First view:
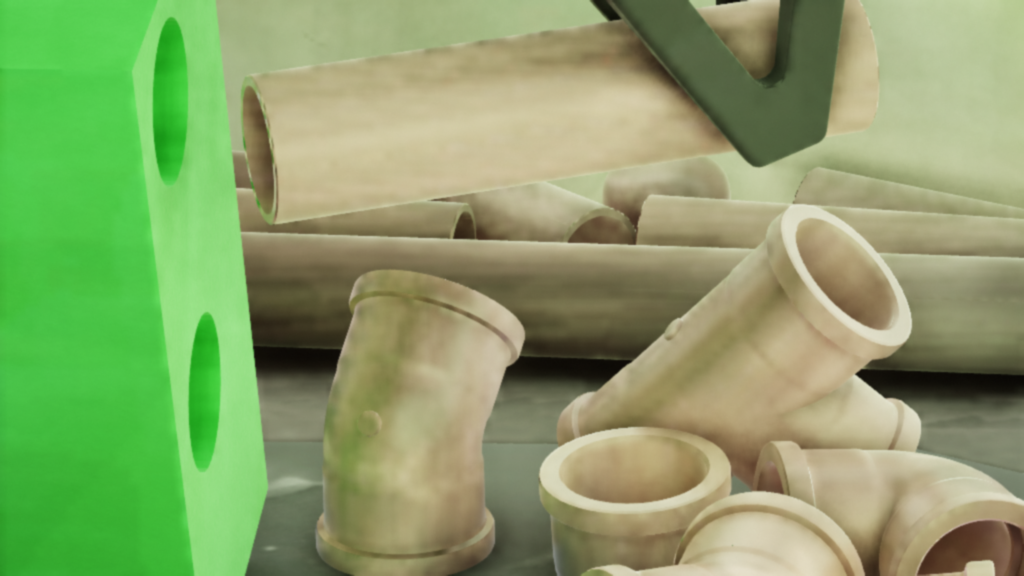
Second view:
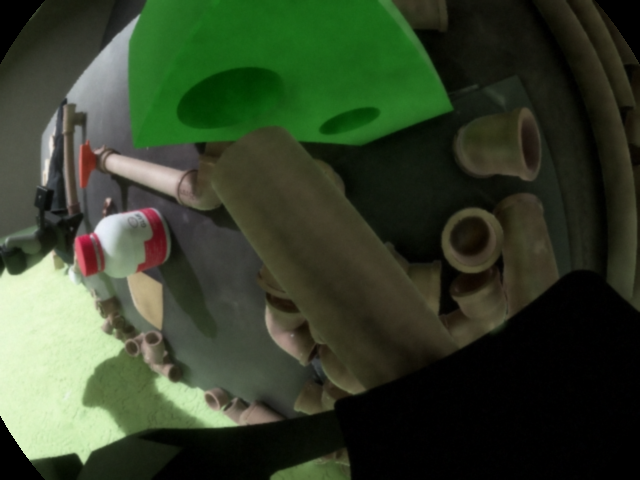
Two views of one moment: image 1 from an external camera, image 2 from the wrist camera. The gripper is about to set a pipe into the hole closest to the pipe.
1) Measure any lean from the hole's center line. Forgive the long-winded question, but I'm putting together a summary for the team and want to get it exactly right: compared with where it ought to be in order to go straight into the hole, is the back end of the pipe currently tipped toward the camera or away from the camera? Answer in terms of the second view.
Toward
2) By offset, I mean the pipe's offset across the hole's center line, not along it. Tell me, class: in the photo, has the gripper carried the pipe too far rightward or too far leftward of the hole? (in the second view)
It has carried it too far rightward.
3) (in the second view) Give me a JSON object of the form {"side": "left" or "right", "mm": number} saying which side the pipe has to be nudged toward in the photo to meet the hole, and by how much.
{"side": "left", "mm": 1.0}
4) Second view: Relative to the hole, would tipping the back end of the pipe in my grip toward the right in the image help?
No
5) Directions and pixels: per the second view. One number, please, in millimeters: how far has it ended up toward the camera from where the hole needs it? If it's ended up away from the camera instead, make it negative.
-8.0 mm
